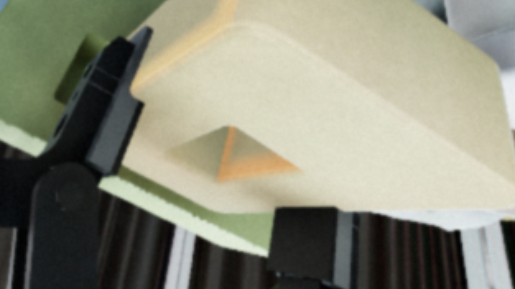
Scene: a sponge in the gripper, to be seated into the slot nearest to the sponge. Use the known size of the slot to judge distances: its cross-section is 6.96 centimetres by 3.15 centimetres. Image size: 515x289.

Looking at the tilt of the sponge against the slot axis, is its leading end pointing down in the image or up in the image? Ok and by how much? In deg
Down, 1°

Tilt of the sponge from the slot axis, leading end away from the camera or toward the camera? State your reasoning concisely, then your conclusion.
If it were straight, the sponge would be seen about 25° from end-on
It's seen about 29° from end-on
Its back end leans 29 - 25 = 4° away from the camera, so its leading end points toward the camera
Answer: Toward

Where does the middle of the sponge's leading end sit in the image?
(156, 138)

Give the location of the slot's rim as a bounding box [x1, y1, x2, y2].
[51, 30, 224, 177]

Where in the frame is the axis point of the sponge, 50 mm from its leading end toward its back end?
(236, 113)

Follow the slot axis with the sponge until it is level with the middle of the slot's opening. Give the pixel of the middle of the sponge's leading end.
(151, 139)

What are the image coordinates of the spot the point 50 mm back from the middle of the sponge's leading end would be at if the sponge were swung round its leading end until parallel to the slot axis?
(229, 120)

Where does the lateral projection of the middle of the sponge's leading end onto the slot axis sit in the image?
(150, 101)

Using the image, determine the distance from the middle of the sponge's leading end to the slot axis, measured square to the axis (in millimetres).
14.4 mm
